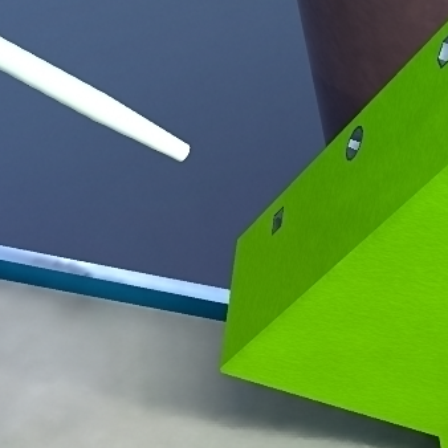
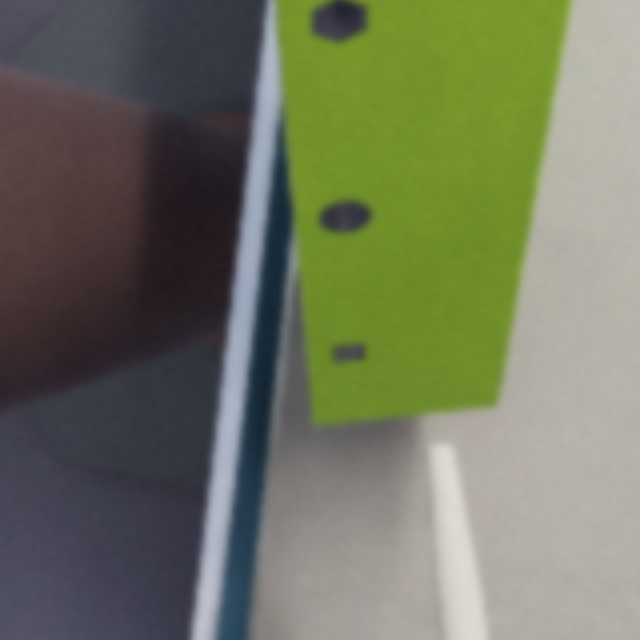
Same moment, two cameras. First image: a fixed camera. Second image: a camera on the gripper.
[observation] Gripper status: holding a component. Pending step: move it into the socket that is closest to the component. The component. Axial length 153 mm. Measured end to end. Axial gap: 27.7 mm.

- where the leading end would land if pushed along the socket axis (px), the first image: (329, 201)
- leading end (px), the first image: (186, 154)
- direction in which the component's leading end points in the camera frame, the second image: [-0.04, -0.65, 0.76]
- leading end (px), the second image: (439, 449)
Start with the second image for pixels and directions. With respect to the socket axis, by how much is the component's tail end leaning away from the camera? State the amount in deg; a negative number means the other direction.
-13
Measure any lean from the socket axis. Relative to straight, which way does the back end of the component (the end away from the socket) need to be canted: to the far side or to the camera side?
Far side
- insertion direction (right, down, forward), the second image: [-0.10, -0.80, 0.60]
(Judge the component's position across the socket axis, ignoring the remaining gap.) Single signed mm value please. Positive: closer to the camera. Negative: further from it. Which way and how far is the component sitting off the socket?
-9.3
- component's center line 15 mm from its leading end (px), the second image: (453, 564)
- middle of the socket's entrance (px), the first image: (354, 143)
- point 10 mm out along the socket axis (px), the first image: (303, 126)
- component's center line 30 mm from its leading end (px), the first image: (41, 75)
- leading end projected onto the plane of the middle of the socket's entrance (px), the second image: (405, 251)
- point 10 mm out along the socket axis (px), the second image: (354, 285)
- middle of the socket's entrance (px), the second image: (345, 217)
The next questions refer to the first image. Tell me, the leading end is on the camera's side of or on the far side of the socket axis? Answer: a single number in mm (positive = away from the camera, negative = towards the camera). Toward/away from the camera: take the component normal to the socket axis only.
+2.9
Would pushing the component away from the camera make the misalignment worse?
Yes
